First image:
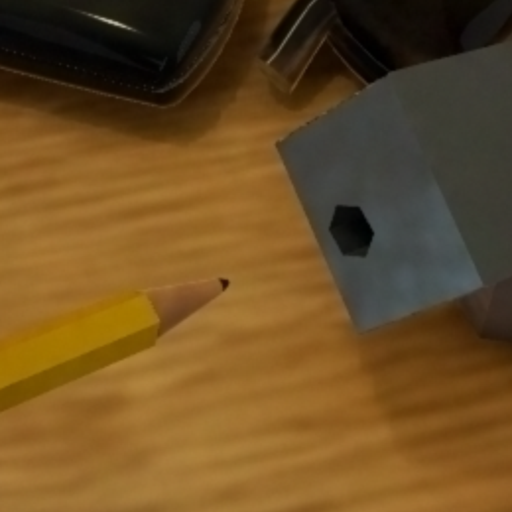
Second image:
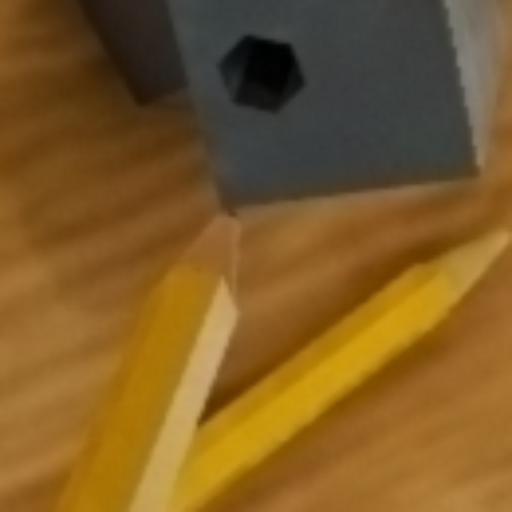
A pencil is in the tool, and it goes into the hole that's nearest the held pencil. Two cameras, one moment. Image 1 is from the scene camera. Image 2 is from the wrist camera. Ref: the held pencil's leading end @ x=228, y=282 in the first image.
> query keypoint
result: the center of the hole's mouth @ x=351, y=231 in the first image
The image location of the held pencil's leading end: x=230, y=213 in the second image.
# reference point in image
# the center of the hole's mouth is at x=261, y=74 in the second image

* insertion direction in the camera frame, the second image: [0.24, -0.56, 0.79]
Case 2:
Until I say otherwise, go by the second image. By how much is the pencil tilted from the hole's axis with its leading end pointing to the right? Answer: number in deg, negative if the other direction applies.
2
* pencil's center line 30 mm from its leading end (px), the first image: x=34, y=361
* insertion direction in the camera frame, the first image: [0.75, -0.21, 0.63]
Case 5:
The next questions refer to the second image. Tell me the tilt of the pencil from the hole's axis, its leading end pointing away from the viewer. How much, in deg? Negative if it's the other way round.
-2
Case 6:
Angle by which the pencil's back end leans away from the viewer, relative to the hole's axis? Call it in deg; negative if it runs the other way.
2
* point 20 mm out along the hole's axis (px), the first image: x=252, y=268
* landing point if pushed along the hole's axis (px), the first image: x=359, y=232
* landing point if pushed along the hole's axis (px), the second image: x=276, y=78
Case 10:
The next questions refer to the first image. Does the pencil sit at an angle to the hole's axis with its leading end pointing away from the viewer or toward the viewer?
toward
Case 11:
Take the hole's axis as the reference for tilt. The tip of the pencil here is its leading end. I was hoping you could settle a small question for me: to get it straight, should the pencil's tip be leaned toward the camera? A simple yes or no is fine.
No
